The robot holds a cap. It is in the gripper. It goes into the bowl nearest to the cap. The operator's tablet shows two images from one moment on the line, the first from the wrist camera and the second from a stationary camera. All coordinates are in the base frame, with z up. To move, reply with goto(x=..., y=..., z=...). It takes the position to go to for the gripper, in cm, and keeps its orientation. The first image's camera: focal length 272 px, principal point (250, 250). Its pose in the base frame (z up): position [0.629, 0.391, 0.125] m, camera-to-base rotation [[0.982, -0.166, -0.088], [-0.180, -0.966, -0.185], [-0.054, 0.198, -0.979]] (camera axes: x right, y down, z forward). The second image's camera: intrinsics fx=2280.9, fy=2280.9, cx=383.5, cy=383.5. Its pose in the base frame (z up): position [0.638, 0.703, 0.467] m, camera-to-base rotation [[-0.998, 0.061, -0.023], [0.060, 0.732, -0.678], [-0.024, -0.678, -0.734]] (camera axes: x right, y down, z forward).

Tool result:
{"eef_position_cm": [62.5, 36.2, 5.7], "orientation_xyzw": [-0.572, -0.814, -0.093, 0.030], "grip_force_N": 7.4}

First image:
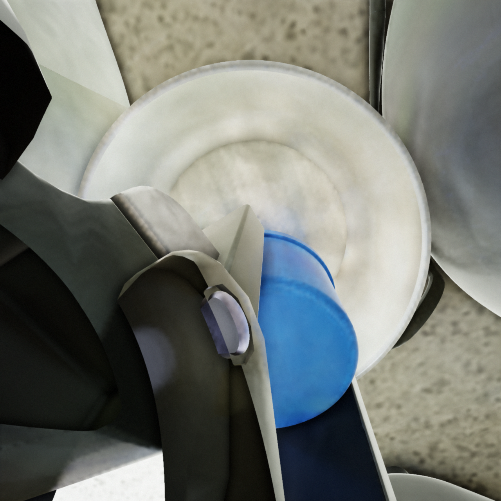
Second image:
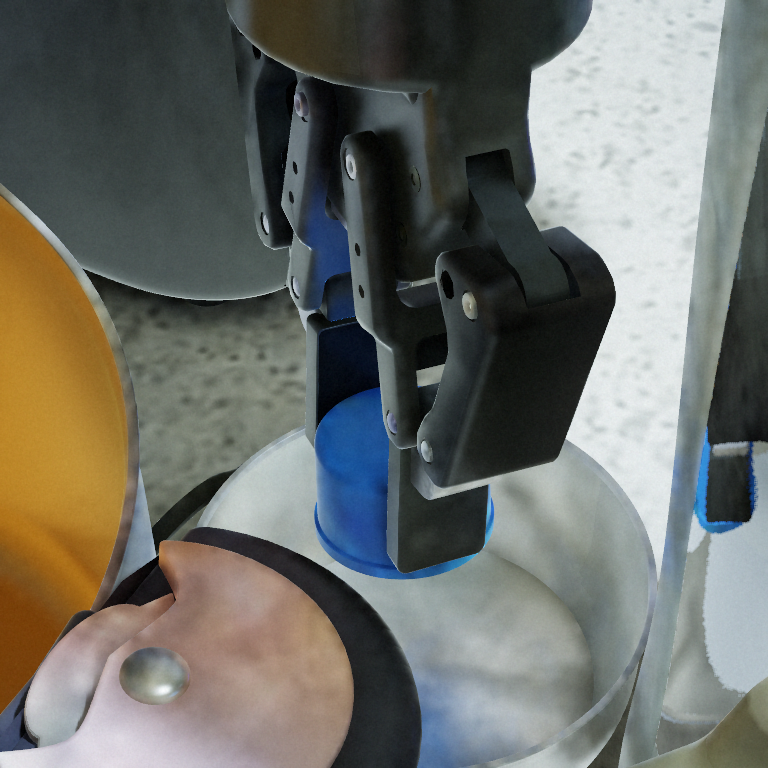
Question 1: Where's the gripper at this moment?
[62.5, 36.2, 5.7]
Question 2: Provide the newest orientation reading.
[-0.572, -0.814, -0.093, 0.030]
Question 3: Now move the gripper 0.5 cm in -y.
goto(x=62.5, y=35.7, z=5.7)
